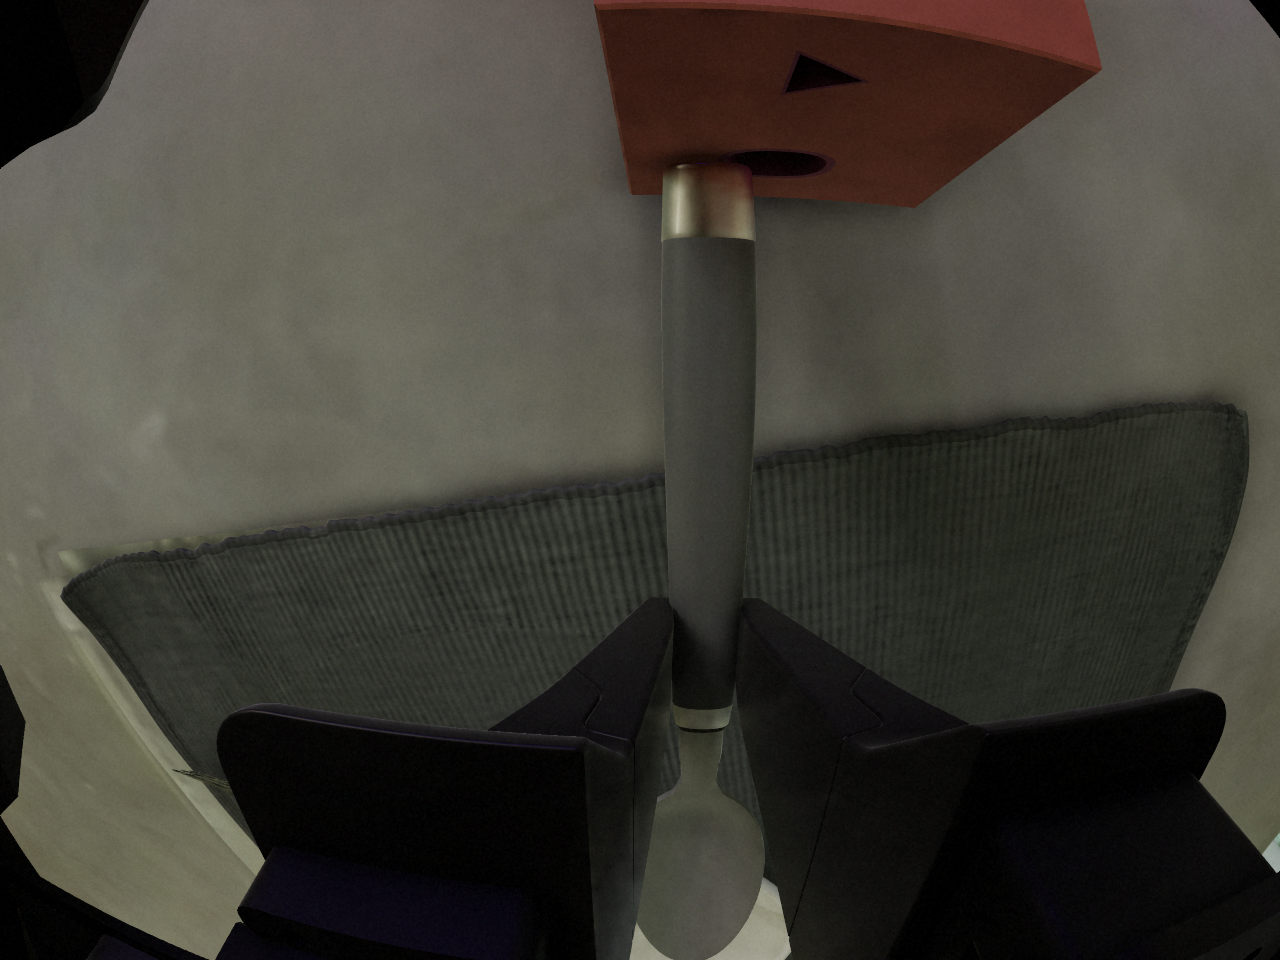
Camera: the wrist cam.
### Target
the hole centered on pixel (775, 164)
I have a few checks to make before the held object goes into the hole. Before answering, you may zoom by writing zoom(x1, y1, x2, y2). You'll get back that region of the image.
zoom(480, 20, 950, 490)
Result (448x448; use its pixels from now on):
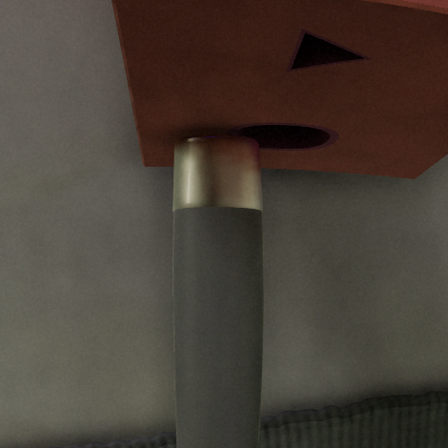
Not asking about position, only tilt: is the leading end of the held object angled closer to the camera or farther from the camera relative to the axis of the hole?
closer
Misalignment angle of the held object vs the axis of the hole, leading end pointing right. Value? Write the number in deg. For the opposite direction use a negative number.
0.5
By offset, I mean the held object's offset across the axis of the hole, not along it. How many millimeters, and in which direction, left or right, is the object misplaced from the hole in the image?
11 mm, left
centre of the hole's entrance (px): (281, 137)
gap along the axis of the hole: 1 mm
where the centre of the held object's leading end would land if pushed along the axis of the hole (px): (216, 137)
